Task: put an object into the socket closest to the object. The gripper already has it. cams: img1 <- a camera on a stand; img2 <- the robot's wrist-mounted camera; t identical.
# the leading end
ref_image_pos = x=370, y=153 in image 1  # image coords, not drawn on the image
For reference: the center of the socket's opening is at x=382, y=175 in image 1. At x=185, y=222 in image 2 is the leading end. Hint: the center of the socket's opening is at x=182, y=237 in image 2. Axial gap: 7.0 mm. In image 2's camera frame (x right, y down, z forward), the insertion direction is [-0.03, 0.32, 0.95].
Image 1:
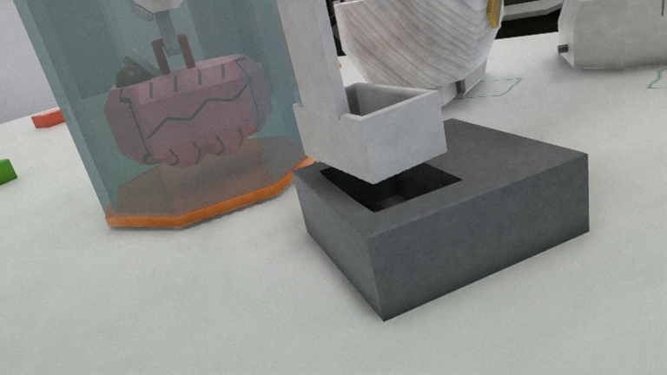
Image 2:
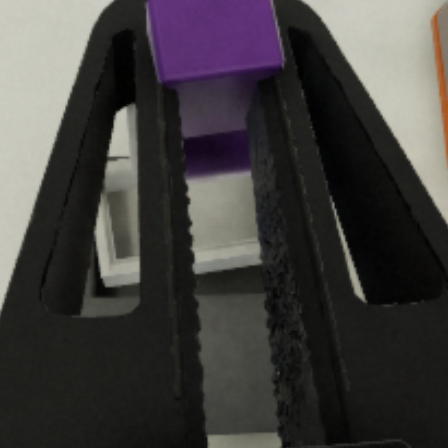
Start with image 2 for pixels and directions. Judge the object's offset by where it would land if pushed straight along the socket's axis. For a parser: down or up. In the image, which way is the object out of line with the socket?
up
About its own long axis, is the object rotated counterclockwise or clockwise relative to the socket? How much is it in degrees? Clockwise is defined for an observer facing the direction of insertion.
7° counterclockwise
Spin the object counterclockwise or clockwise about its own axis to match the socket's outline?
clockwise
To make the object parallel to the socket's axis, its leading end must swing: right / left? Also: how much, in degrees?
0°
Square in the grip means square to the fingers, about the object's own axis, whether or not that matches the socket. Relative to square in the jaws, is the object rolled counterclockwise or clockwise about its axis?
counterclockwise
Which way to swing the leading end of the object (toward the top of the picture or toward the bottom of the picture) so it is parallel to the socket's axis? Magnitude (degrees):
1° up
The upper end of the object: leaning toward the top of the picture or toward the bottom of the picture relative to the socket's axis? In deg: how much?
1° up
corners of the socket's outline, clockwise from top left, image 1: x=317, y=171, x=389, y=147, x=463, y=179, x=372, y=213
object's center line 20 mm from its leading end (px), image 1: x=355, y=83
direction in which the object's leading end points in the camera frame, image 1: [0.22, 0.90, 0.38]
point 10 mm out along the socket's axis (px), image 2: x=183, y=229
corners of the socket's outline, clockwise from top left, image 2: x=89, y=182, x=270, y=178, x=276, y=292, x=90, y=297
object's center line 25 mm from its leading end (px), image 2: x=190, y=195
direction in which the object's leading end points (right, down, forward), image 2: [-0.02, 0.34, 0.94]
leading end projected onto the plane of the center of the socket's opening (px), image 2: x=184, y=227
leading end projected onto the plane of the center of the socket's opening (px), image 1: x=374, y=177
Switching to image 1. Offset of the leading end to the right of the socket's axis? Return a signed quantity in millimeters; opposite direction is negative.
-2.2
